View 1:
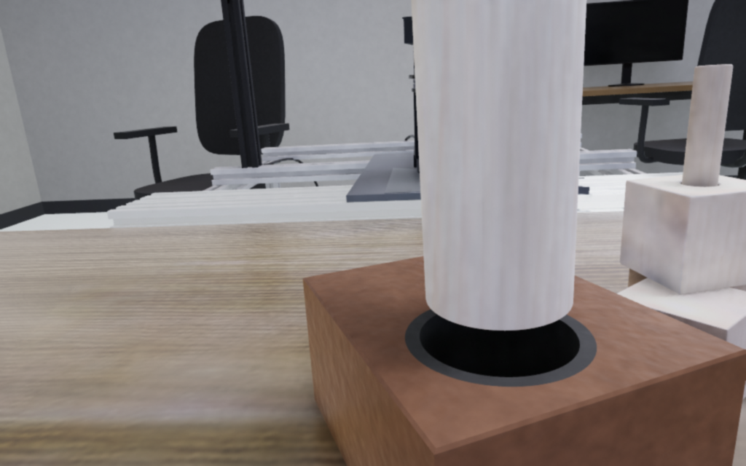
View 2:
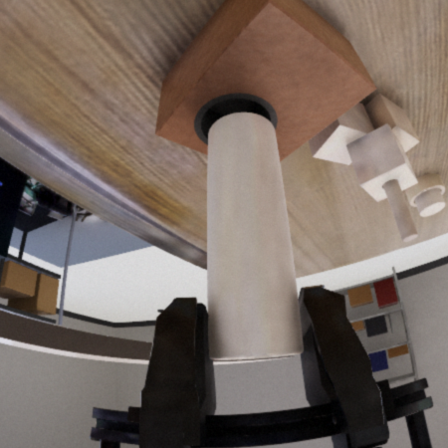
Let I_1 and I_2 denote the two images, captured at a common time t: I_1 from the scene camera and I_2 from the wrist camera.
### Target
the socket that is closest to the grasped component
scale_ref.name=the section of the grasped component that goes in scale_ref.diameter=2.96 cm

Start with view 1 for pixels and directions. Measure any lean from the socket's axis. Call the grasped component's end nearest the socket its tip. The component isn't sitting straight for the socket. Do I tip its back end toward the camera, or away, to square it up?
Away
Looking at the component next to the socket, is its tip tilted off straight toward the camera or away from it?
Its tip is tilted off away from the camera.
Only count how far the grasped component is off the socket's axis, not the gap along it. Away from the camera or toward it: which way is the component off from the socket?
away
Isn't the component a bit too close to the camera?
No
